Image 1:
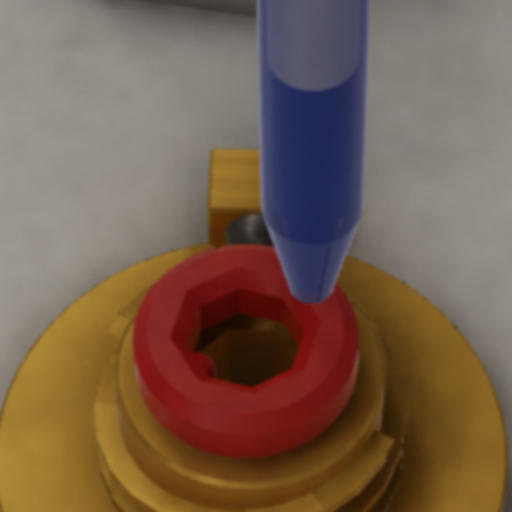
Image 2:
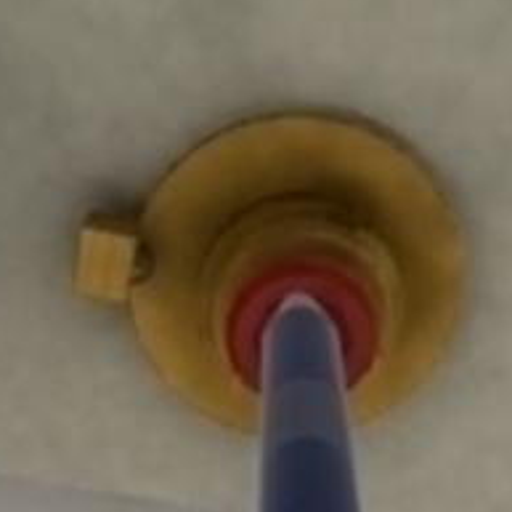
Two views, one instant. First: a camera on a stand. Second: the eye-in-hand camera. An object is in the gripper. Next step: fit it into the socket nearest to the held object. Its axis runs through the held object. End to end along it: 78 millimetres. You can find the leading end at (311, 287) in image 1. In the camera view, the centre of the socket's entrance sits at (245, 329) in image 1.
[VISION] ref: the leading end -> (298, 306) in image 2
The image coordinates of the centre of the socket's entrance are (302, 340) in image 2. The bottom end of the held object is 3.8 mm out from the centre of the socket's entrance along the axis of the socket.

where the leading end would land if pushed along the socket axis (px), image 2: (297, 295)
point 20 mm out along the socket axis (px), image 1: (241, 180)
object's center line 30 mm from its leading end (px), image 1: (313, 35)
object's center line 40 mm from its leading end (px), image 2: (307, 473)
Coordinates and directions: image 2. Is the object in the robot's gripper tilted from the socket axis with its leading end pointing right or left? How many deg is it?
right, 2 deg
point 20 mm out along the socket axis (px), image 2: (311, 412)
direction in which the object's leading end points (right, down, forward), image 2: [0.01, -0.41, 0.91]
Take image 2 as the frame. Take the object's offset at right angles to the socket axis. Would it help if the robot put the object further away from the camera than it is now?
Yes
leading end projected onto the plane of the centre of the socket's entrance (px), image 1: (311, 313)
